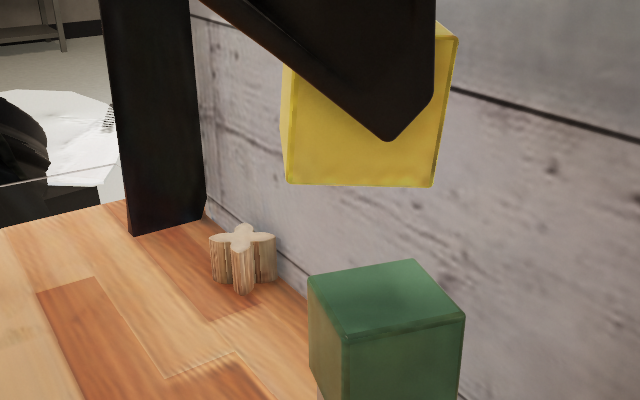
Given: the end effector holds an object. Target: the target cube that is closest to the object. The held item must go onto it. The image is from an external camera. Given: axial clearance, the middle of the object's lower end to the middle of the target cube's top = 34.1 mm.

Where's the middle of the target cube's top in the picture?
x=382, y=292
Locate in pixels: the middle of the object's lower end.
x=350, y=157
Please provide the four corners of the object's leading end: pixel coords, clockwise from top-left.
x=278, y=131, x=402, y=135, x=434, y=189, x=285, y=185
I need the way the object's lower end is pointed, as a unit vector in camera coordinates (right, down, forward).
[-0.08, 0.89, 0.45]
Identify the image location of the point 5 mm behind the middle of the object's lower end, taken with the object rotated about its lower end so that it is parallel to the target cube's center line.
x=350, y=135
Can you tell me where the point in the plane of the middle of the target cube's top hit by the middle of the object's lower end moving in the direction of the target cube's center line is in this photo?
x=350, y=294
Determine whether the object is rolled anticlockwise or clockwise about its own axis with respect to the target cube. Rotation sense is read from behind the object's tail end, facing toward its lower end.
Clockwise
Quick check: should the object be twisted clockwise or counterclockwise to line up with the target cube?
counterclockwise
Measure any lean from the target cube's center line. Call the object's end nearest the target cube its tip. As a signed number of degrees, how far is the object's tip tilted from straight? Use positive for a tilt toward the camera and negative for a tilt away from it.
-2°
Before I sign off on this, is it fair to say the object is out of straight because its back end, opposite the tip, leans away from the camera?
No
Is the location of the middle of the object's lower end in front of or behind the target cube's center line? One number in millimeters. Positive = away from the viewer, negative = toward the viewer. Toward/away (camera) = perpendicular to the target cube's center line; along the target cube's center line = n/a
-1
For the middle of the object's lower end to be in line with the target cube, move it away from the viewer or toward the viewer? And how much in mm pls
1 mm away
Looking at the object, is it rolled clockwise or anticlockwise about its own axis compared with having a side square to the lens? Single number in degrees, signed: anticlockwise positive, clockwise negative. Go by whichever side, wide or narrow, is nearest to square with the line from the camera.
11
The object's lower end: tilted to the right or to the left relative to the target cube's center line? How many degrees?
6° left
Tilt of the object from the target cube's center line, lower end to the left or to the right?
Left
